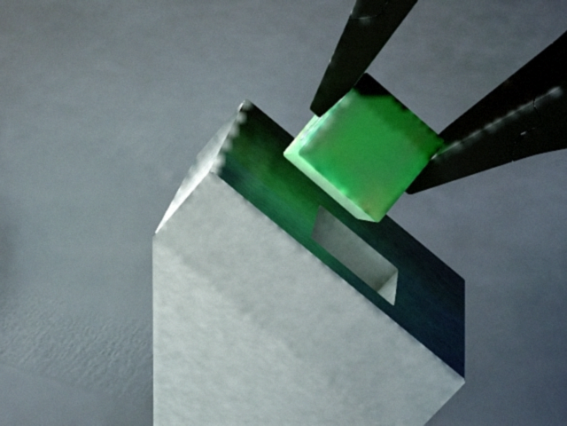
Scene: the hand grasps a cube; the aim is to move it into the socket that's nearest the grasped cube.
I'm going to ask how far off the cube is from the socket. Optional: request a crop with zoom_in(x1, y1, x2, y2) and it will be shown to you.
zoom_in(160, 86, 500, 426)
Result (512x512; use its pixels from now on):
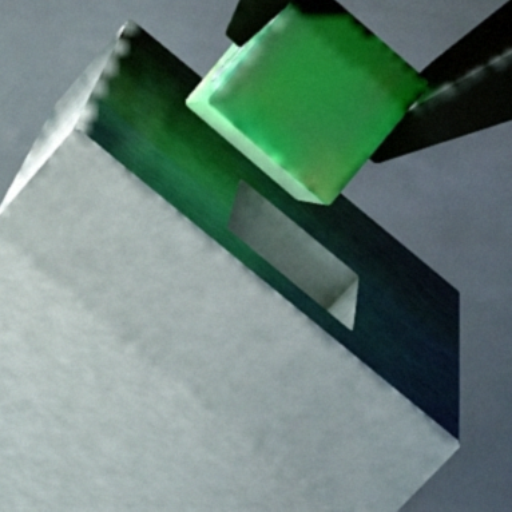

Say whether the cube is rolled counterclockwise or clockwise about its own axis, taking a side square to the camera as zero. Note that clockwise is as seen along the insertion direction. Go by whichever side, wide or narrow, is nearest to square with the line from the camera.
counterclockwise

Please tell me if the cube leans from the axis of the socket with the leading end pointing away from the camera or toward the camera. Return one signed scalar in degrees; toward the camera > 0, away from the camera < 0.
21

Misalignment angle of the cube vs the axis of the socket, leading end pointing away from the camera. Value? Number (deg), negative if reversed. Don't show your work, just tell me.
-21

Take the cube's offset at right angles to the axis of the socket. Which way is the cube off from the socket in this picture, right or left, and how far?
Left, 16.7 mm

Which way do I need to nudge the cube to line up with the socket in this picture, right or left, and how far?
Right, 16.7 mm
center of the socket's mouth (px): x=295, y=252
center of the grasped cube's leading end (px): x=254, y=153
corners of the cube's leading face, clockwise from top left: x=182, y=102, x=206, y=102, x=329, y=207, x=298, y=201
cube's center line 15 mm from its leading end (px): x=309, y=86
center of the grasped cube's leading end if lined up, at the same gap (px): x=329, y=215
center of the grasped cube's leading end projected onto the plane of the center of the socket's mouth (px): x=219, y=192
